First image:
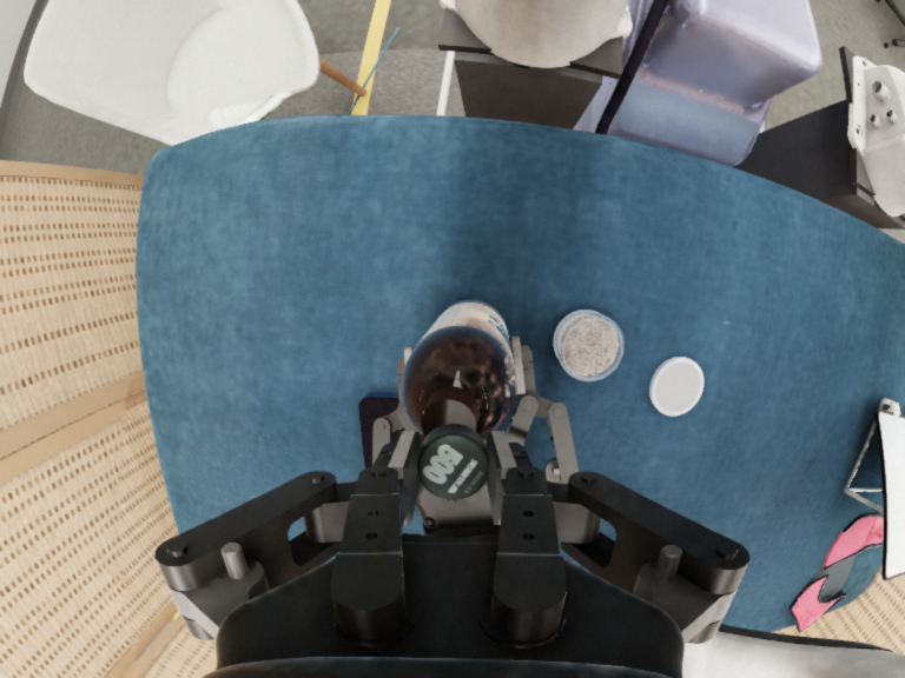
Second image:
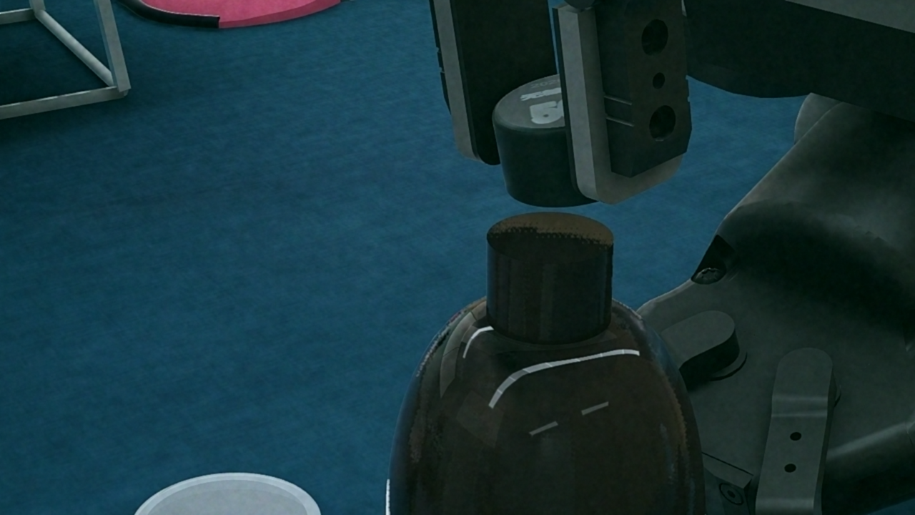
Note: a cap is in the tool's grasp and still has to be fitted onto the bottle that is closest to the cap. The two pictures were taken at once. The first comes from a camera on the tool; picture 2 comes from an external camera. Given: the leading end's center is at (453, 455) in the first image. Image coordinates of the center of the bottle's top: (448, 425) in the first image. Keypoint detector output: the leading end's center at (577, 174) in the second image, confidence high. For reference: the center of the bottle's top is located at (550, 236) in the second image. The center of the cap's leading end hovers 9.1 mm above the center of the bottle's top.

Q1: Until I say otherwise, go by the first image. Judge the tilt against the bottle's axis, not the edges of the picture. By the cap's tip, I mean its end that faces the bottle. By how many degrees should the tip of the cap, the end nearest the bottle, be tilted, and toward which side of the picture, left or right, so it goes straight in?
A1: 3° to the right

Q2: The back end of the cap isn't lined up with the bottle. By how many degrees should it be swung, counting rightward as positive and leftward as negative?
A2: -3°

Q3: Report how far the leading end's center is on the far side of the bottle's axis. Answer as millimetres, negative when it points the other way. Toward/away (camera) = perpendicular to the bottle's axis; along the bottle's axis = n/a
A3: 9

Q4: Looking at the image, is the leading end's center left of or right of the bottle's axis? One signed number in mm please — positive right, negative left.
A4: 5

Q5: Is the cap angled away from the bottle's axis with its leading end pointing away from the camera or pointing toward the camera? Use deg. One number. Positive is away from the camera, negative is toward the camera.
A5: 10
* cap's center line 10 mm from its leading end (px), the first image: (453, 463)
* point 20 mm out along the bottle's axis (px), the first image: (442, 446)
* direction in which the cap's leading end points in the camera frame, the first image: [0.01, -0.05, 1.00]
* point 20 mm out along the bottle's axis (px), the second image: (551, 137)
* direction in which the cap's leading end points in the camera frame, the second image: [0.19, 0.88, 0.44]
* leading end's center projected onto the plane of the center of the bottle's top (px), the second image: (577, 218)
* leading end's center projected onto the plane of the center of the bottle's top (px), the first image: (455, 445)
